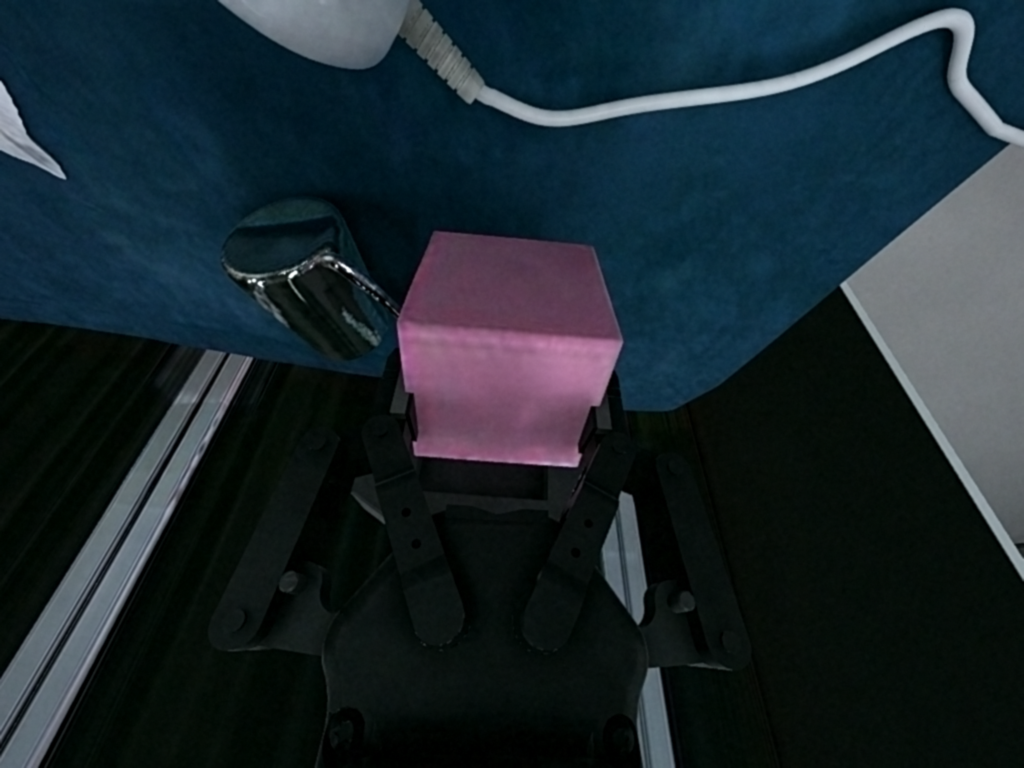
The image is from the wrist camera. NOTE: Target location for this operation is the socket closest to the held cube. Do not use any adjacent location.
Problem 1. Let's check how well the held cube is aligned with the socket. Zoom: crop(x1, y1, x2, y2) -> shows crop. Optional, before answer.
crop(270, 220, 670, 620)
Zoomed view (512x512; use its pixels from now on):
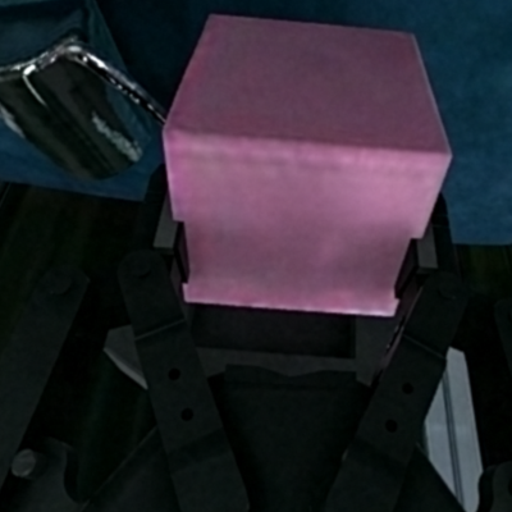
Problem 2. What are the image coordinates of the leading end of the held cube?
(294, 235)
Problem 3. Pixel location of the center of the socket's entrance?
(276, 275)
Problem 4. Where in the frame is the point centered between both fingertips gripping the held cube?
(300, 176)
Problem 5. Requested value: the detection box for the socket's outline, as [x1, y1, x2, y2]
[181, 203, 356, 359]
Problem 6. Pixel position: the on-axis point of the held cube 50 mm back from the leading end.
(306, 126)
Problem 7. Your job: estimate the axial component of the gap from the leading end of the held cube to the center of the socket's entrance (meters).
0.036 m
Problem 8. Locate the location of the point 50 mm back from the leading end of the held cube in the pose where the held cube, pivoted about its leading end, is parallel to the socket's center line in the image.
(304, 150)
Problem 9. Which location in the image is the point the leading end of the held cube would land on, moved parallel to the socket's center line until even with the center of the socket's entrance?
(289, 275)
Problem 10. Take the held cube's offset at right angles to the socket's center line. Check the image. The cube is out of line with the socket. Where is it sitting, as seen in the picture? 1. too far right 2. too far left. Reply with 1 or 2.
1
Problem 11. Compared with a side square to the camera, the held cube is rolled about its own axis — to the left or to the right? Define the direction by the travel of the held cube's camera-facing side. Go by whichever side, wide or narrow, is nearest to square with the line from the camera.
Right
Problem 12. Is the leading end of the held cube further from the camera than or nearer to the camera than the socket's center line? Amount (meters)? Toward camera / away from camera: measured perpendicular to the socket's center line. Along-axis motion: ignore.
Further, 0.001 m
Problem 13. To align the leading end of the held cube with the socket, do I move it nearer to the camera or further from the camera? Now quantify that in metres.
Nearer, 0.001 m
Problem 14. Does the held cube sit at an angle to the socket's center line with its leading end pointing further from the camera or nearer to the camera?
Nearer
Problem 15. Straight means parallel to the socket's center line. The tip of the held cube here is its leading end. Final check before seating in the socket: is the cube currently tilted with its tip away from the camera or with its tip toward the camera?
It is tilted with its tip 13° toward the camera.
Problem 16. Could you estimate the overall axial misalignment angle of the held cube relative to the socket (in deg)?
13°
